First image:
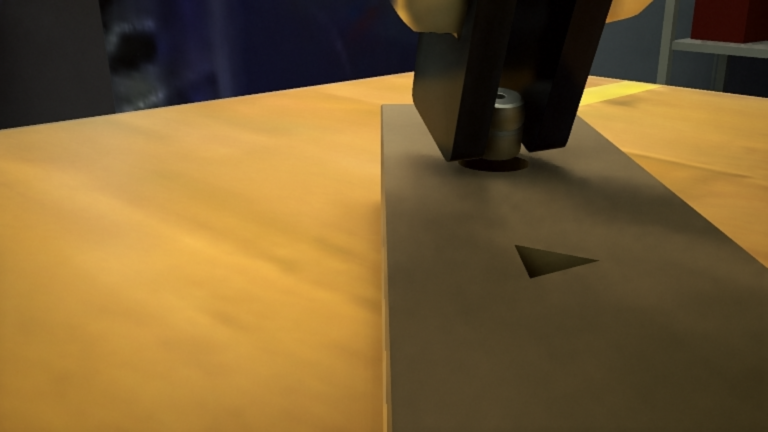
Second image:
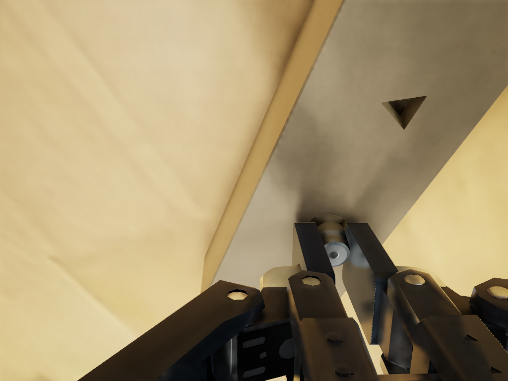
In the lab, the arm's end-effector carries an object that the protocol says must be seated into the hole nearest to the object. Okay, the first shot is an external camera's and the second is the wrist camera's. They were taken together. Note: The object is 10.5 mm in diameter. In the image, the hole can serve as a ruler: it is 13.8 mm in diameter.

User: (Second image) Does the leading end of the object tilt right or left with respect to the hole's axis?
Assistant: left
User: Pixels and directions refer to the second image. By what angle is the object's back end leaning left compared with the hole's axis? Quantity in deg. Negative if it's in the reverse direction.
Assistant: -4
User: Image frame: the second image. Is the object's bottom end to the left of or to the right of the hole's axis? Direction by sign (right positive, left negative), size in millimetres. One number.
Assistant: 1
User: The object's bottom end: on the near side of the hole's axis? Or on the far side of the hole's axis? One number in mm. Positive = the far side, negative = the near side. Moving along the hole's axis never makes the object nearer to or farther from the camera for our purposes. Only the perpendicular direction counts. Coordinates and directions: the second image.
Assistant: 0
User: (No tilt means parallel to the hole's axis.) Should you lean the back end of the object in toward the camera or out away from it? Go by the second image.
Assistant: away
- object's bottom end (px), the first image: (492, 148)
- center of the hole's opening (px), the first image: (493, 162)
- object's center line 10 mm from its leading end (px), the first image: (498, 100)
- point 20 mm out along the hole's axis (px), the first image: (498, 58)
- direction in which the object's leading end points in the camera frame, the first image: [-0.03, 0.86, 0.52]
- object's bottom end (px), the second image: (329, 234)
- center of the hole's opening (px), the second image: (326, 228)
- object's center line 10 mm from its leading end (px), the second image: (333, 253)
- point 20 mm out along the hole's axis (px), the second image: (331, 277)
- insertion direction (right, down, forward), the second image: [0.02, -0.69, 0.72]
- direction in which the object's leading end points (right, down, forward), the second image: [-0.02, -0.52, 0.85]
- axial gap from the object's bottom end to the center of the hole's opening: 3 mm
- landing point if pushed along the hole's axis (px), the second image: (328, 228)
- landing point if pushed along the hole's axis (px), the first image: (491, 163)
